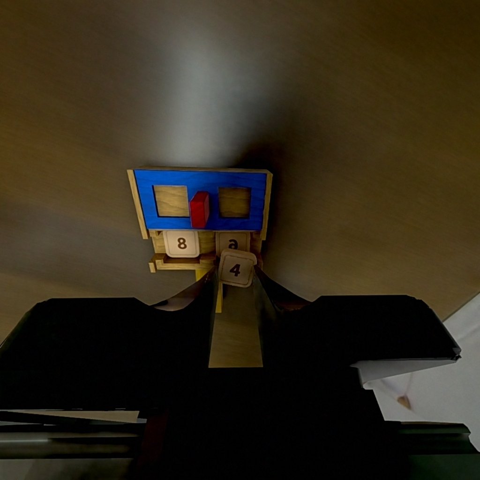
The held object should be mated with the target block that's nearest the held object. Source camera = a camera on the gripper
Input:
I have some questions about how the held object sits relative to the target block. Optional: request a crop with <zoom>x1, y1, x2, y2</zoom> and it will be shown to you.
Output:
<zoom>180, 230, 280, 330</zoom>
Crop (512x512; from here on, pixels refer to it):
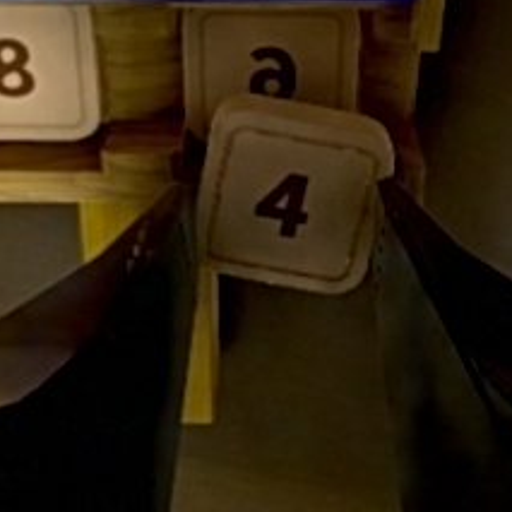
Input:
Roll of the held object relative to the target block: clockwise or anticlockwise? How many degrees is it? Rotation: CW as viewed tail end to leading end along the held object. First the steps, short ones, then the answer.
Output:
Across its leading end, its midline runs from [203, 166] to [375, 200]
Matched to the target block, that would run from [202, 182] to [378, 184]
So it's rolled about 11° clockwise
Answer: clockwise, 11°
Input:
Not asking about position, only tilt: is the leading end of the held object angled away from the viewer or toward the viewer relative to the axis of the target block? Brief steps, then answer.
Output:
If it were straight, the held object would be seen about 36° from end-on
It's seen about 26° from end-on
Its tail end leans 36 - 26 = 10° toward the viewer, so its leading end points away from the viewer
Answer: away
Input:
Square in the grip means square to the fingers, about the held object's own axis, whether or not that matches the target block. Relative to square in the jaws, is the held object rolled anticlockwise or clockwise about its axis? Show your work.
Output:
Across its leading end, its midline runs from [203, 166] to [375, 200]
Square in the fingers, that would run from [202, 185] to [378, 182]
So it's rolled about 13° clockwise
Answer: clockwise
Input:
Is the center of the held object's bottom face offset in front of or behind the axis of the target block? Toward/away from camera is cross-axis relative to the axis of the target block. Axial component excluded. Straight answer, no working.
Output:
behind
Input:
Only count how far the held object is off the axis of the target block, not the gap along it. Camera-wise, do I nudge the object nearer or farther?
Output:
nearer
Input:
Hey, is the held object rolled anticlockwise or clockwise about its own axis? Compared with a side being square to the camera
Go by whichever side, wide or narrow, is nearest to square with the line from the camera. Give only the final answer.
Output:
clockwise
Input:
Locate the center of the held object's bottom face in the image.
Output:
[290, 183]
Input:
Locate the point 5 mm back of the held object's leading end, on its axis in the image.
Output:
[290, 198]
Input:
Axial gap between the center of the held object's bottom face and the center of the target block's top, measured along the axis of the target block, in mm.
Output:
10.1 mm
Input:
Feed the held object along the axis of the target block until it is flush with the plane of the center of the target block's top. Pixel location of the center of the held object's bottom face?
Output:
[289, 148]
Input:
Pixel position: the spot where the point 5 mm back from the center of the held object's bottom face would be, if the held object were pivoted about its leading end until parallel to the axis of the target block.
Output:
[291, 202]
